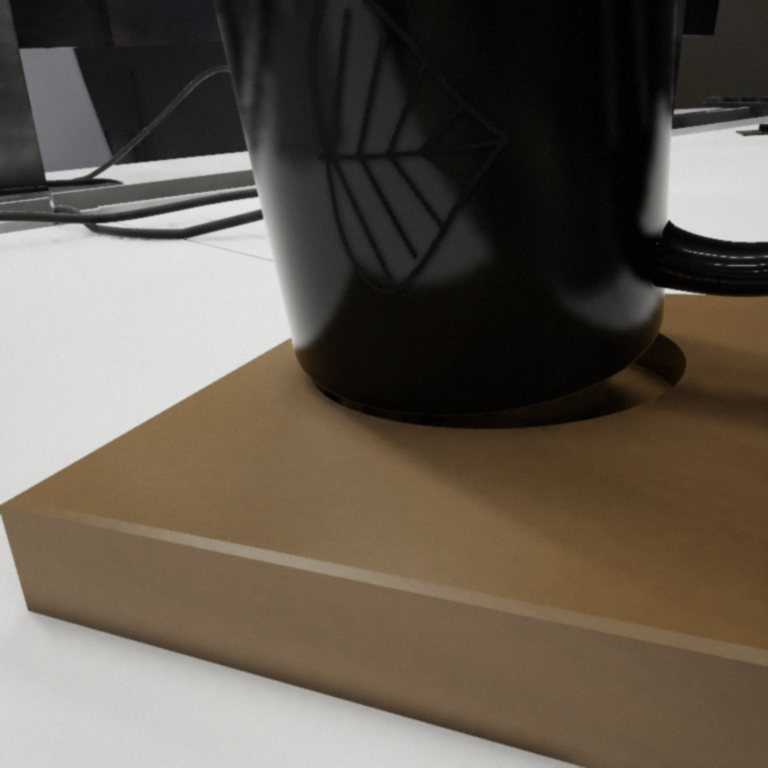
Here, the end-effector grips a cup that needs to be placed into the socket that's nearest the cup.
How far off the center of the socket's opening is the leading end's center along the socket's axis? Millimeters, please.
8.0 mm
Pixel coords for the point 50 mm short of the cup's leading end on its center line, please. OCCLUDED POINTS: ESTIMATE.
(449, 91)
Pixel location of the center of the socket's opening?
(491, 354)
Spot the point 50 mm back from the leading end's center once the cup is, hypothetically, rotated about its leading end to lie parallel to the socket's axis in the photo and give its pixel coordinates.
(464, 86)
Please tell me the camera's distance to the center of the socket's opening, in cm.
17.6 cm
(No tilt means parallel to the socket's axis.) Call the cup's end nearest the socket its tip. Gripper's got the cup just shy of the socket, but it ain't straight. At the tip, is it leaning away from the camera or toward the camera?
Away
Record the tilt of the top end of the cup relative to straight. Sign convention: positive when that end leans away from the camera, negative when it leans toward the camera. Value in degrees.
-10°
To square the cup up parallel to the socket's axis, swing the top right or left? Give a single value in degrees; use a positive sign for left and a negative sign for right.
-3
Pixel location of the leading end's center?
(472, 320)
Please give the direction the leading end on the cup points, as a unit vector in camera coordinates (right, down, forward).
[0.15, 0.86, 0.50]
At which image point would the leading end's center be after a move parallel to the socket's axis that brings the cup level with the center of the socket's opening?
(473, 353)
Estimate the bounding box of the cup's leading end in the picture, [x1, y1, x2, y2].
[296, 253, 661, 419]
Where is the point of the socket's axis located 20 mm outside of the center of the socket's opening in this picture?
(489, 268)
